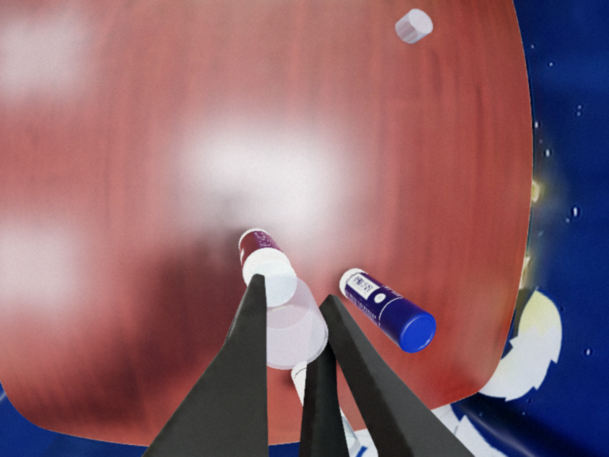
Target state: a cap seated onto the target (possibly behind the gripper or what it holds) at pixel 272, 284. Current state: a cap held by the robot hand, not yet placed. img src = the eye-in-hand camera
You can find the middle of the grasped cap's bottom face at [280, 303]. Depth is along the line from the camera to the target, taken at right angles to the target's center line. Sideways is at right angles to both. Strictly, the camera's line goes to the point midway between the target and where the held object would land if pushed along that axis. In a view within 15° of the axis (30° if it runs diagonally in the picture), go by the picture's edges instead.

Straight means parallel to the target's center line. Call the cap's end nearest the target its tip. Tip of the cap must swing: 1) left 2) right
1
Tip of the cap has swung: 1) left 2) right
2
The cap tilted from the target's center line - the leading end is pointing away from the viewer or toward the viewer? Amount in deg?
toward, 5 degrees
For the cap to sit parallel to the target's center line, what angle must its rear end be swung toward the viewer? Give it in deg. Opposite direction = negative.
5
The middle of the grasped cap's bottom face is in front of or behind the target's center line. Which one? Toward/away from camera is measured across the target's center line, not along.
behind
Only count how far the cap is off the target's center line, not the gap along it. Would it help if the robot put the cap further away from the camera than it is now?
No
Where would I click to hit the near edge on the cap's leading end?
[268, 276]
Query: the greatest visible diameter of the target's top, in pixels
51 px
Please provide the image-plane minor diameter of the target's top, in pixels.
47 px
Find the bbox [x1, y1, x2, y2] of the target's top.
[247, 259, 297, 307]
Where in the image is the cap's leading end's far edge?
[291, 328]
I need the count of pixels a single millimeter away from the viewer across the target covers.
2.1
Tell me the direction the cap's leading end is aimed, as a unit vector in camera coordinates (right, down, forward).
[-0.19, -0.25, 0.95]
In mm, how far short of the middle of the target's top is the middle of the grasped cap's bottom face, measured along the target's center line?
19.0 mm
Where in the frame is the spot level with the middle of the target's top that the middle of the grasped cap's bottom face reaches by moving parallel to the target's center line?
[273, 287]
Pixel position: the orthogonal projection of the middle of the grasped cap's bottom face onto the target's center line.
[279, 299]
